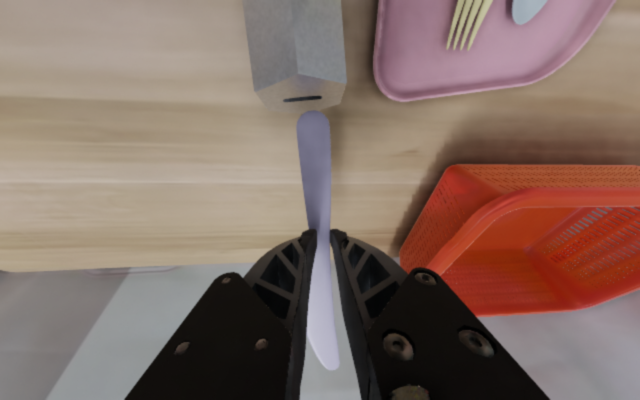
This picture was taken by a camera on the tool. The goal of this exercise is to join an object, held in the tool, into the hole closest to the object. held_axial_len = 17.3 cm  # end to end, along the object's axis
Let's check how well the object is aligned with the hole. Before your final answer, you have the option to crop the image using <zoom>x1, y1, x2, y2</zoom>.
<zoom>220, 50, 420, 250</zoom>
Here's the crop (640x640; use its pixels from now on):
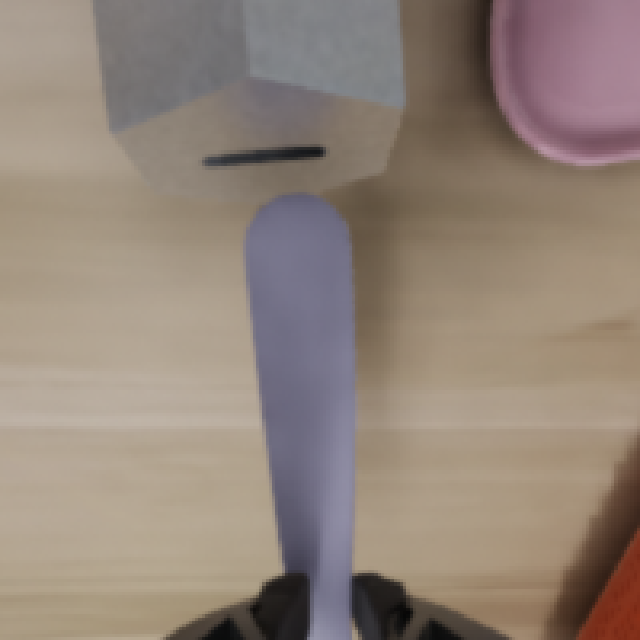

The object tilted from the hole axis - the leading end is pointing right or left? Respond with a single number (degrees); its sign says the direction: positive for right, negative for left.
3

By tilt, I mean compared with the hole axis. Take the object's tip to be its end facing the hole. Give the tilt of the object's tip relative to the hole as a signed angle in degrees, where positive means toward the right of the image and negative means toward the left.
+3°

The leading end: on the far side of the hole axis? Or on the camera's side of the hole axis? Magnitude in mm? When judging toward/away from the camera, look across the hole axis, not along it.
Far side, 2 mm

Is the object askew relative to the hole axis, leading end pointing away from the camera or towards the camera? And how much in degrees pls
Towards, 1 degree

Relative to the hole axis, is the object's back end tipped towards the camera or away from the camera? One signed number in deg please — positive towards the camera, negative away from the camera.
-1

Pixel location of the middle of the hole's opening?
[264, 156]

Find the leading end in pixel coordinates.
[296, 194]

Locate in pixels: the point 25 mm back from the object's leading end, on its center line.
[302, 335]

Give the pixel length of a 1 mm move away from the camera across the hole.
2.4

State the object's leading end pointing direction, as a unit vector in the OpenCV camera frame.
[-0.03, -0.99, -0.14]

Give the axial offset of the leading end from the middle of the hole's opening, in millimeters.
6 mm

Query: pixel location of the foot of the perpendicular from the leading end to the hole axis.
[268, 193]

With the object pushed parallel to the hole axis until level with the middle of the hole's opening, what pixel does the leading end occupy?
[293, 158]
